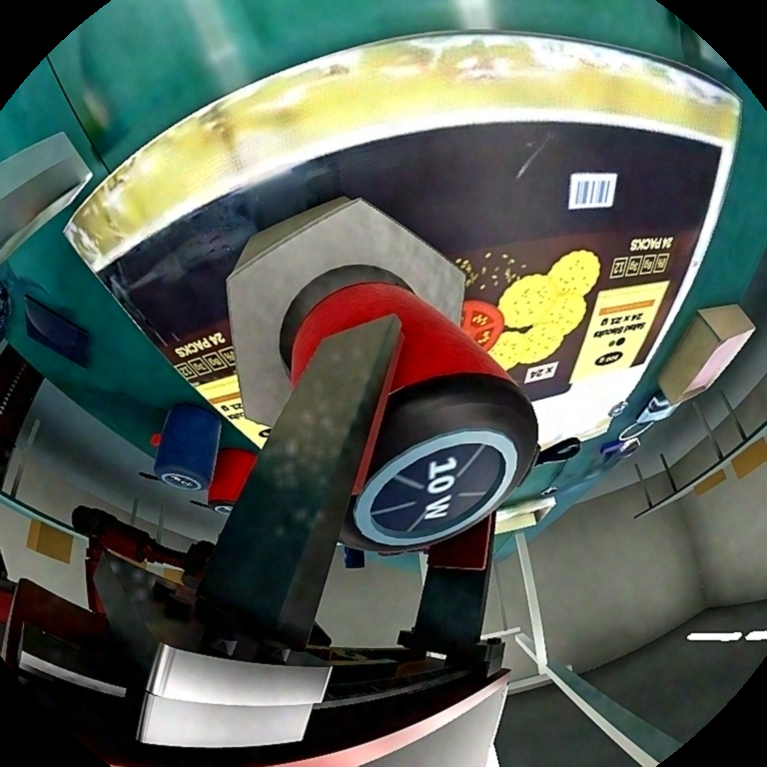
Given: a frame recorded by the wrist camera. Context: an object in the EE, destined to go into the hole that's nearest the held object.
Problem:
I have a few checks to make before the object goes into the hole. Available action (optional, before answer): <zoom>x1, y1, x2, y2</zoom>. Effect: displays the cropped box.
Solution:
<zoom>130, 150, 550, 570</zoom>
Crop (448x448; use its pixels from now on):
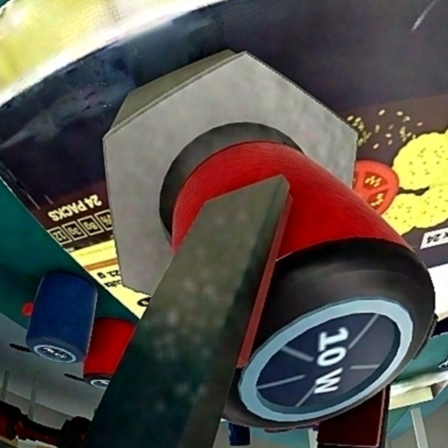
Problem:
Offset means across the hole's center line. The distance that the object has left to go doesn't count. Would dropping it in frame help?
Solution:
No
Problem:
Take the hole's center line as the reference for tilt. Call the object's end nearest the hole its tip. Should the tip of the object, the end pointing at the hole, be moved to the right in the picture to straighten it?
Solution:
No
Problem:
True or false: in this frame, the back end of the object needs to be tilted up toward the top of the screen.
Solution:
True
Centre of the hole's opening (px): [242, 204]
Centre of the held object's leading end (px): [253, 217]
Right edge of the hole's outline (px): [316, 196]
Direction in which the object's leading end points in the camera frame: [-0.27, -0.53, 0.80]
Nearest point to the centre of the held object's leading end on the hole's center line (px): [247, 209]
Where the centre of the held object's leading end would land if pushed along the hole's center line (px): [248, 212]
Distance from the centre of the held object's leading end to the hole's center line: 5.1 mm
